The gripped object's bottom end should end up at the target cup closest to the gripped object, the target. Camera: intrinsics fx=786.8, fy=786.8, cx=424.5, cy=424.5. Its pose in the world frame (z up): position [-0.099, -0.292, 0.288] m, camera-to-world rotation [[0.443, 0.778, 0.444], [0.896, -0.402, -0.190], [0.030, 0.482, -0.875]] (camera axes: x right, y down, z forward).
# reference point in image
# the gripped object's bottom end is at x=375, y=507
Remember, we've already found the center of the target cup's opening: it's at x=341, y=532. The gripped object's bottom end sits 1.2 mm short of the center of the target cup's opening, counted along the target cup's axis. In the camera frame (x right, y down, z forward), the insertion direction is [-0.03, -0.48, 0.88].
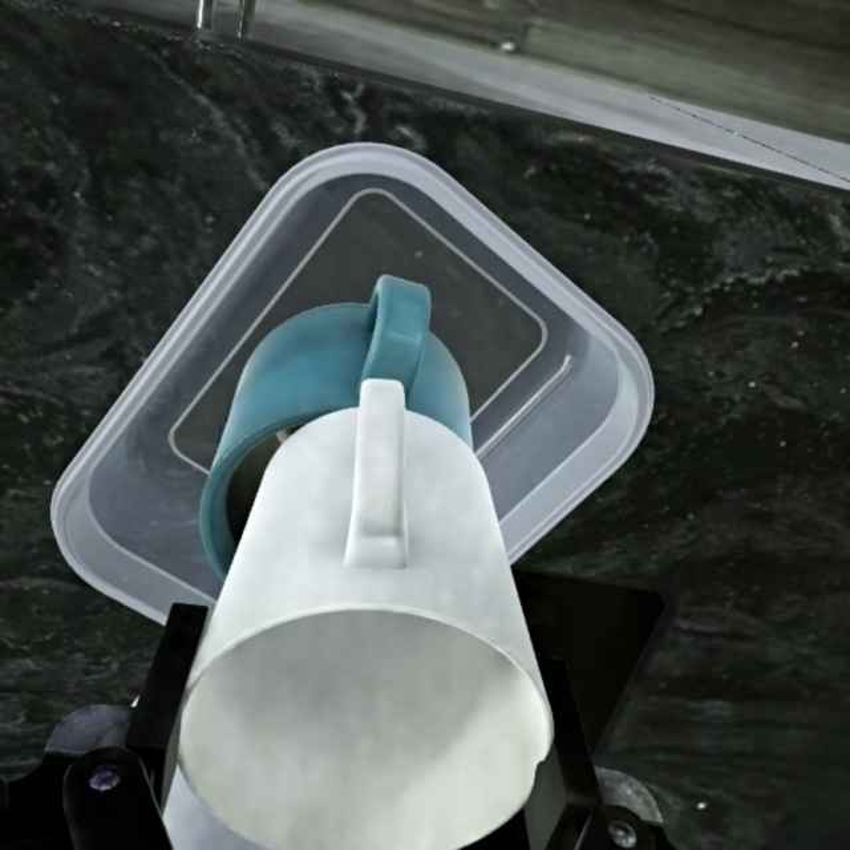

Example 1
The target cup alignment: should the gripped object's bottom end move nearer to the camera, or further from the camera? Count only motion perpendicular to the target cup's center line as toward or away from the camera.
further
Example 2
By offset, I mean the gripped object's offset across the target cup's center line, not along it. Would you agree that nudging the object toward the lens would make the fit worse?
Yes
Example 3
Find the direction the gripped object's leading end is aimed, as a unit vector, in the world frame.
[0.01, -0.01, -1.00]
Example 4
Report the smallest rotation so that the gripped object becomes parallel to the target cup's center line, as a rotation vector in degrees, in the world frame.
[0, 1, 0]
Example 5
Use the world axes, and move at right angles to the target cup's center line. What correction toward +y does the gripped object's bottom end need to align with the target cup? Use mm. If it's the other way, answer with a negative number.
-13.4
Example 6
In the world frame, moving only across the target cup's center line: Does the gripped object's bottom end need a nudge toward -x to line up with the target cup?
no
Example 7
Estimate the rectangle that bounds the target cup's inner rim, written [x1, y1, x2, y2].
[210, 420, 469, 628]
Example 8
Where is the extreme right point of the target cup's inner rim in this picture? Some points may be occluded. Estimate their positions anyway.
x=469, y=540
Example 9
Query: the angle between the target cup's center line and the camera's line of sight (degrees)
37
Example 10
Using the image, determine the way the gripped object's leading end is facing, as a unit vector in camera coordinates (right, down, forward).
[-0.03, -0.47, 0.88]
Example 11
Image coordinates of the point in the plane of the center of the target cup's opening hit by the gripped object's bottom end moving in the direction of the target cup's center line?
x=375, y=505
